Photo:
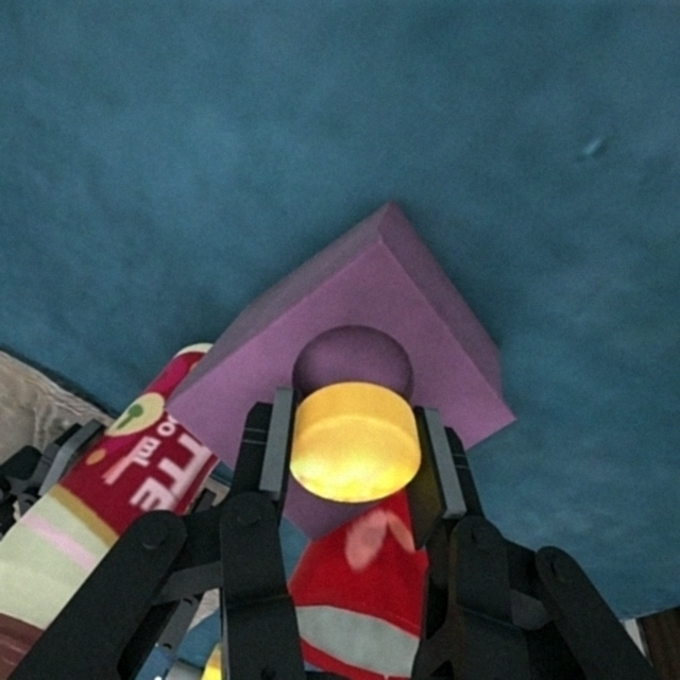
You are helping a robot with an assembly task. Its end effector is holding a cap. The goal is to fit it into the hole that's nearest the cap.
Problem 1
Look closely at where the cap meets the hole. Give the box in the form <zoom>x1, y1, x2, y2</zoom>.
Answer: <zoom>220, 260, 460, 500</zoom>
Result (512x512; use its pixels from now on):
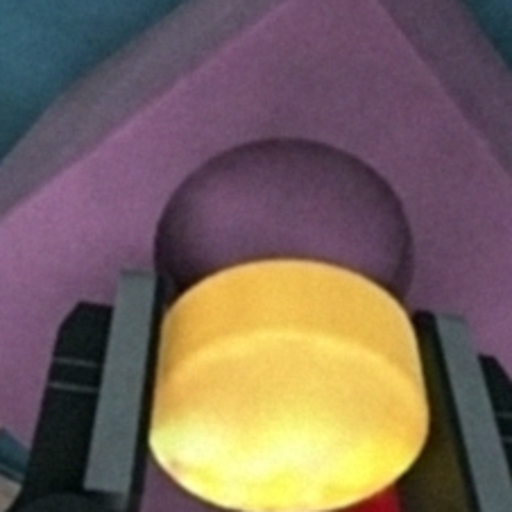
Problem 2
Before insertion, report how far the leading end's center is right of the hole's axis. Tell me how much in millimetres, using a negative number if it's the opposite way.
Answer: -1.0
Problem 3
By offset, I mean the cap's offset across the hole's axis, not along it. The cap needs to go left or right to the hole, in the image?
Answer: Right
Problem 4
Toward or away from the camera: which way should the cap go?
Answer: Toward the camera
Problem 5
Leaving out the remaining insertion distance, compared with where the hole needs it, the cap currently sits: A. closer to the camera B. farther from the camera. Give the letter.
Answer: B
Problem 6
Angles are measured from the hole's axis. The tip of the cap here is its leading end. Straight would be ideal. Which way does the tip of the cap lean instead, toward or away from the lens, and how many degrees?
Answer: Toward the lens, 14°
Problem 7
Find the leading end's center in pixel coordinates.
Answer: (286, 346)
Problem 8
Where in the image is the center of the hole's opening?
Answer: (284, 260)
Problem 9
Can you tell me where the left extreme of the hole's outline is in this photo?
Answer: (153, 272)
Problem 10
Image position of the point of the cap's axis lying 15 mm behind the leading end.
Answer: (290, 429)
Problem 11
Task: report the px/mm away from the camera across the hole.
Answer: 5.3
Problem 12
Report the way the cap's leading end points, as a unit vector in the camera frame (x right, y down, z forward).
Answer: [-0.01, -0.60, 0.80]
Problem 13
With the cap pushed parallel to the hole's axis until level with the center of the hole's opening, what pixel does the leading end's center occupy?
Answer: (280, 281)
